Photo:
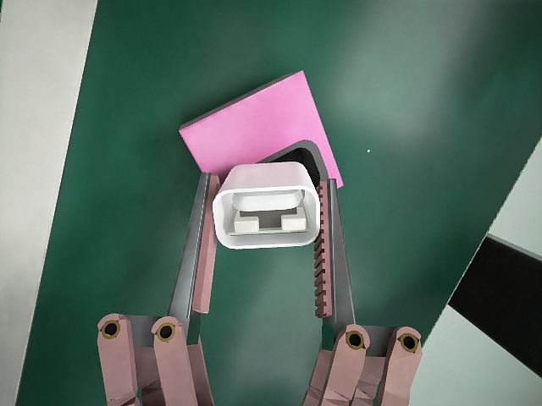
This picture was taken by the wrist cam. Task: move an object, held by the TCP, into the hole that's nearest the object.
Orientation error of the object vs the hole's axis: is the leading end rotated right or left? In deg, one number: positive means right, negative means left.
15
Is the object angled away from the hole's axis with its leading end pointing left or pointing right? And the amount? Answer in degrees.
15 degrees right
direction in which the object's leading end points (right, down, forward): [0.01, -0.36, 0.93]
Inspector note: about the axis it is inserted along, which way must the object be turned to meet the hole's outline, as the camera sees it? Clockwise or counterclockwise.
counterclockwise
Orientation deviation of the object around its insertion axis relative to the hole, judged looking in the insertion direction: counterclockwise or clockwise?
clockwise
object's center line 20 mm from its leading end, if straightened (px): (278, 195)
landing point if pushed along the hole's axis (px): (265, 181)
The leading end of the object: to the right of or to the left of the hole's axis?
left
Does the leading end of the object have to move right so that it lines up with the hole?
yes
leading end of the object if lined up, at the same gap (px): (286, 185)
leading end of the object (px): (268, 185)
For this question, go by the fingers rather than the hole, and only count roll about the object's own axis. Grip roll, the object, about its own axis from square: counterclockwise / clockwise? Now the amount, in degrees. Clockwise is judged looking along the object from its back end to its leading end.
6 degrees counterclockwise
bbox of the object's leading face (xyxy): [229, 161, 306, 208]
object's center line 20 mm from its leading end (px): (267, 197)
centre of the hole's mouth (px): (282, 181)
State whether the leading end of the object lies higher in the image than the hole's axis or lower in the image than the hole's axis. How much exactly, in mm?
0.8 mm higher
